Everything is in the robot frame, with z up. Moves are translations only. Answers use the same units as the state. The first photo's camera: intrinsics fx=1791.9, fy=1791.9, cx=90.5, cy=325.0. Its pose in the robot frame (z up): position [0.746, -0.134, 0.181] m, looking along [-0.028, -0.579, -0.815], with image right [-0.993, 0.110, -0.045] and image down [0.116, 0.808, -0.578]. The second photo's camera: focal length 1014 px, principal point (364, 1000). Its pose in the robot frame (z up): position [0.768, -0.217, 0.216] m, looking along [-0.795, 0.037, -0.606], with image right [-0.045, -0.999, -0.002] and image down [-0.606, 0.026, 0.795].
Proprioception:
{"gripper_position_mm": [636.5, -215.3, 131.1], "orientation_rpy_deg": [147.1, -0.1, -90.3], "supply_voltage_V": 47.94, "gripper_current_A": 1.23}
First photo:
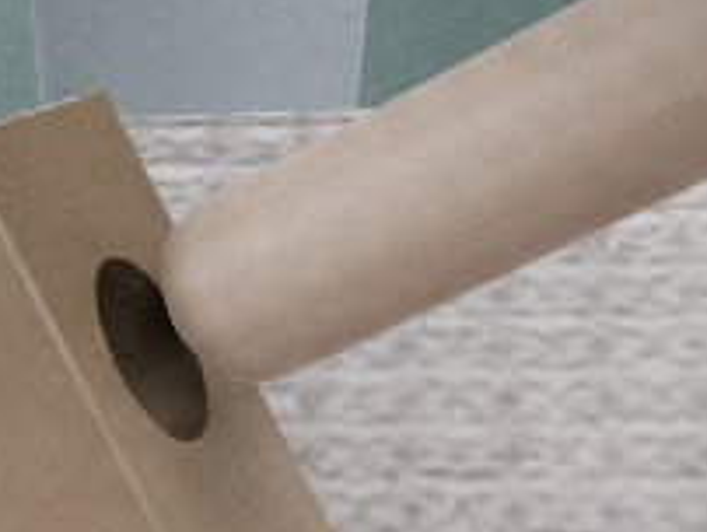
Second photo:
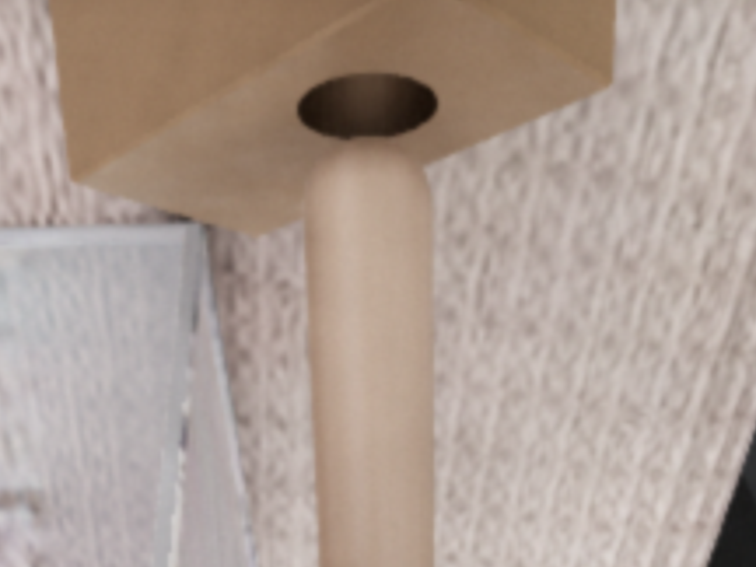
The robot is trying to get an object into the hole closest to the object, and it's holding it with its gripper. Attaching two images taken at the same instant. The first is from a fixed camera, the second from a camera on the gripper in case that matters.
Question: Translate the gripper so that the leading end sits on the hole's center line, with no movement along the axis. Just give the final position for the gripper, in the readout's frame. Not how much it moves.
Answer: [635.4, -215.6, 129.3]
